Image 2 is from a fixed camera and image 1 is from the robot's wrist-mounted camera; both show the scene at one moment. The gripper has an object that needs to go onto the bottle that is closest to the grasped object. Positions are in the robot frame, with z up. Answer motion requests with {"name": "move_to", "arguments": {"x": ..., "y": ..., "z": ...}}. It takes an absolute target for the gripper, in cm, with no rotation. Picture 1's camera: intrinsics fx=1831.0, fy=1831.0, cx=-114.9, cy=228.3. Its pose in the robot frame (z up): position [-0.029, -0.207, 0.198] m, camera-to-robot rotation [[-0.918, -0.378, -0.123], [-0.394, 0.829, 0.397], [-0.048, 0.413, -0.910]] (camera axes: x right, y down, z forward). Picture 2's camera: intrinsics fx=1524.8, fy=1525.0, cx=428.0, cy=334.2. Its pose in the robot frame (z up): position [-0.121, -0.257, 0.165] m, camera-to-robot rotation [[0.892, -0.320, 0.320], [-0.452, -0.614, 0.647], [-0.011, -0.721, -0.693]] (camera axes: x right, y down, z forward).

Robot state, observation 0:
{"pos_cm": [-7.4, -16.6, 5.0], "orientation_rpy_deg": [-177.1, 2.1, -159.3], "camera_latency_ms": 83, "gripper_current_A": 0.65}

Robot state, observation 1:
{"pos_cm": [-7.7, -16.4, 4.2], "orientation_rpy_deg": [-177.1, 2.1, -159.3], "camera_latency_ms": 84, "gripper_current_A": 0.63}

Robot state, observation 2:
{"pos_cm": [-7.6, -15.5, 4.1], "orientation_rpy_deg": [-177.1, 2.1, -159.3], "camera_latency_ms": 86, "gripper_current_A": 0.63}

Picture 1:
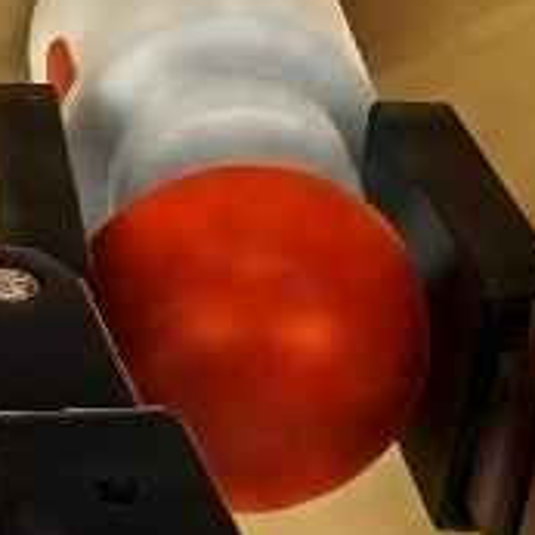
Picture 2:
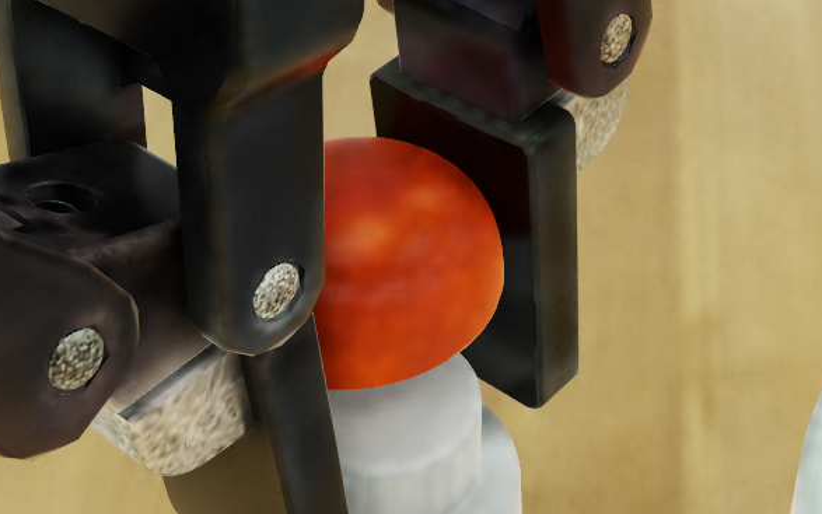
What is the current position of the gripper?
[-7.6, -15.5, 4.1]

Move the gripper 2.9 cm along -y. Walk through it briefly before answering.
Now at [-7.6, -15.5, 4.1]
Move by [0.0, -2.9, 0.0]
x: -7.6 + 0.0 = -7.6
y: -15.5 - 2.9 = -18.4
z: 4.1 + 0.0 = 4.1
So: {"name": "move_to", "arguments": {"x": -7.6, "y": -18.4, "z": 4.1}}

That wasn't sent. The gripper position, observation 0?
[-7.4, -16.6, 5.0]

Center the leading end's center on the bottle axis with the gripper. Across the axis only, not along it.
{"name": "move_to", "arguments": {"x": -7.6, "y": -15.9, "z": 4.1}}
